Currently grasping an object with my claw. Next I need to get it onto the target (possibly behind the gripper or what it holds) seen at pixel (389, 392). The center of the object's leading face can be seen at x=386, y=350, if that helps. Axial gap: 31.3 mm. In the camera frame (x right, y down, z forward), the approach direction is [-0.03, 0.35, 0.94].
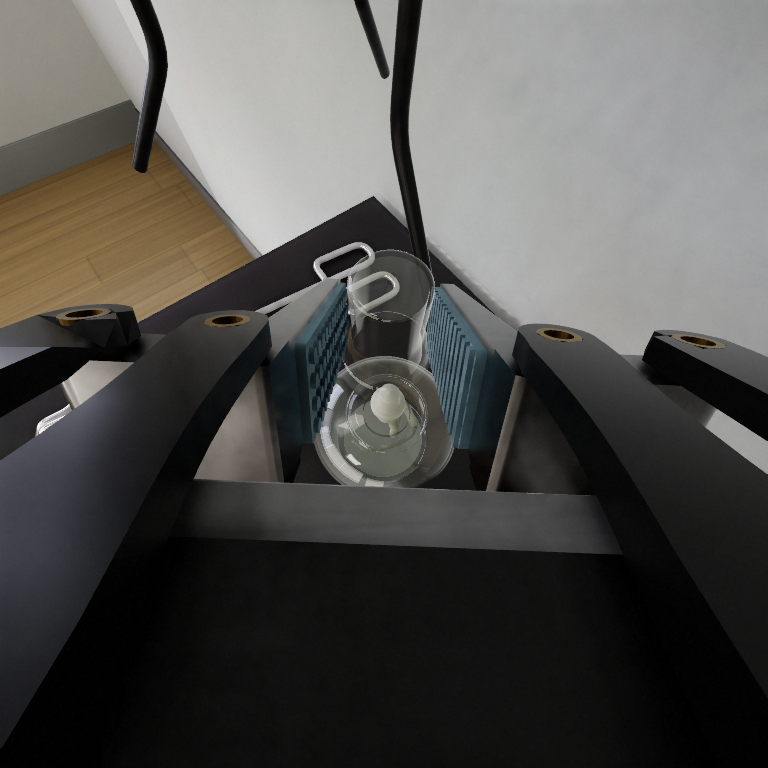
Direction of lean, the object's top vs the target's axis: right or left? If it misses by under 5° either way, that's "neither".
neither
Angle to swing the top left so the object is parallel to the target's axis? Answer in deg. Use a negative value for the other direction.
-1
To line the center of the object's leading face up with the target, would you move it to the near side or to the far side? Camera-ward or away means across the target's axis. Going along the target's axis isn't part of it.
Near side
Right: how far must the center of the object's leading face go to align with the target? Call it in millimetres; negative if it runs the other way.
+3.3
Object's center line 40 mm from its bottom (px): x=391, y=282
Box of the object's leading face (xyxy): [342, 312, 431, 392]
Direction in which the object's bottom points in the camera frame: [-0.02, 0.36, 0.93]
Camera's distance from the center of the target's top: 15.2 cm
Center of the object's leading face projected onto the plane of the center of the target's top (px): x=384, y=379
